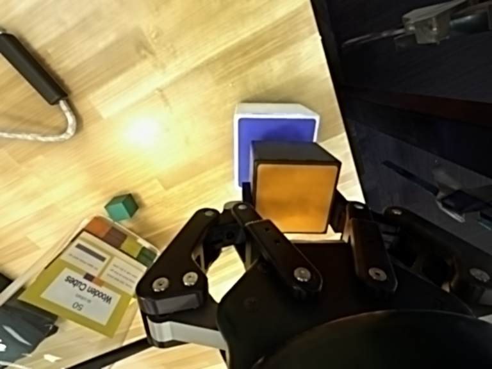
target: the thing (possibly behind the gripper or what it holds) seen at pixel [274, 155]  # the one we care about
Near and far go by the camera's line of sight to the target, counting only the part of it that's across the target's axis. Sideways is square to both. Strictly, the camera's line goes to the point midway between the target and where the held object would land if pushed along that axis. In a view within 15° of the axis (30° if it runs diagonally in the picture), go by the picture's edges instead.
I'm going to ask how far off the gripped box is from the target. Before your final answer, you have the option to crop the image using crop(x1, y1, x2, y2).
crop(200, 60, 360, 220)
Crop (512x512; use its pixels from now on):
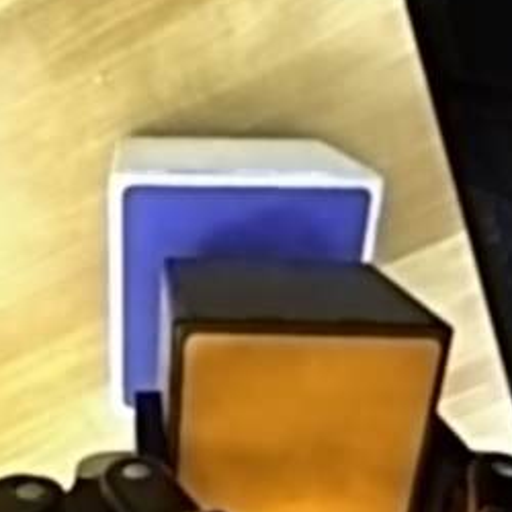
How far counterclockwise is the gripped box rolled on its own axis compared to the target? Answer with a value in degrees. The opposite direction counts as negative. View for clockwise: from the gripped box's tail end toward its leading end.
-1
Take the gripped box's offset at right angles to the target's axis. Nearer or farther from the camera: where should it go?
nearer
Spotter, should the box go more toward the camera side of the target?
Yes
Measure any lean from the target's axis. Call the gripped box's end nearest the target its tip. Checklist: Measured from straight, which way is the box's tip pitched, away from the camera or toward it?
The tip is pitched 3° away from the camera.
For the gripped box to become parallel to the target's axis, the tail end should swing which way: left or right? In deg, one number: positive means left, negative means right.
1
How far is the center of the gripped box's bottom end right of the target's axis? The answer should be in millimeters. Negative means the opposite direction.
0
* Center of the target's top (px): (238, 306)
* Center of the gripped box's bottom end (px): (257, 356)
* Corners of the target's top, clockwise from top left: (109, 172), (386, 175), (346, 419), (112, 417)
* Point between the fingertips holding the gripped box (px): (270, 420)
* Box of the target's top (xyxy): [109, 172, 386, 419]
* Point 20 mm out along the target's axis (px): (248, 333)
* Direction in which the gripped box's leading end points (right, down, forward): [-0.01, -0.41, 0.91]
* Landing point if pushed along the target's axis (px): (252, 342)
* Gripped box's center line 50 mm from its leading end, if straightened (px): (293, 452)
